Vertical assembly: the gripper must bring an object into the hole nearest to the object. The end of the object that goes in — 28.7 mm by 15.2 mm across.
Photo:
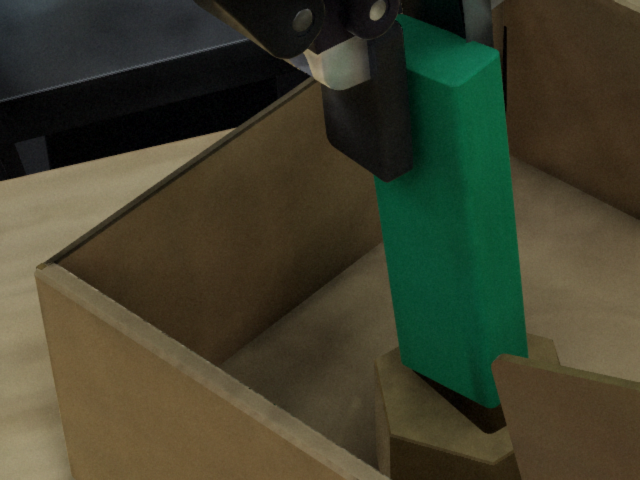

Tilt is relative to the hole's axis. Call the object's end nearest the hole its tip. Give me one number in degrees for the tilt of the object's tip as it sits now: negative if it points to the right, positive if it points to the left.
-6°

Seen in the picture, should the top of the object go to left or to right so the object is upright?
right

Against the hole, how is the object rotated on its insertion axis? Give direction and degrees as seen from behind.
Anticlockwise 10°

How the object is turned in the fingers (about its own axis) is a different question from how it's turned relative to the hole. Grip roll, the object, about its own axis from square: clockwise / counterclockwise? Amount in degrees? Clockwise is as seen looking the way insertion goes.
counterclockwise, 10°

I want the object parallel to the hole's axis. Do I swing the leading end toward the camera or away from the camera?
away

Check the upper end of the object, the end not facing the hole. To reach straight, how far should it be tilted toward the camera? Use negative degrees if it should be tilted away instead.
2°

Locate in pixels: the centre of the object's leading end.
[465, 368]

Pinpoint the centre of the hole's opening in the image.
[473, 385]

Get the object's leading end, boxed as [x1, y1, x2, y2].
[397, 327, 534, 411]

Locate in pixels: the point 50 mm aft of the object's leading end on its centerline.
[444, 200]

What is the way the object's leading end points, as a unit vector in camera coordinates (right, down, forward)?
[0.14, 0.77, 0.62]

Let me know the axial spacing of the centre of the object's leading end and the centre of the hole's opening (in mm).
5.8 mm

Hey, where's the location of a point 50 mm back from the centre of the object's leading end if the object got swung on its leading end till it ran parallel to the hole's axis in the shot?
[467, 204]

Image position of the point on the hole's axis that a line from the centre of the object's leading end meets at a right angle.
[473, 367]

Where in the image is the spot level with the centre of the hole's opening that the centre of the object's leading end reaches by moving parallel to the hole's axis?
[464, 386]

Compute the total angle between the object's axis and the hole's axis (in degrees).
6°
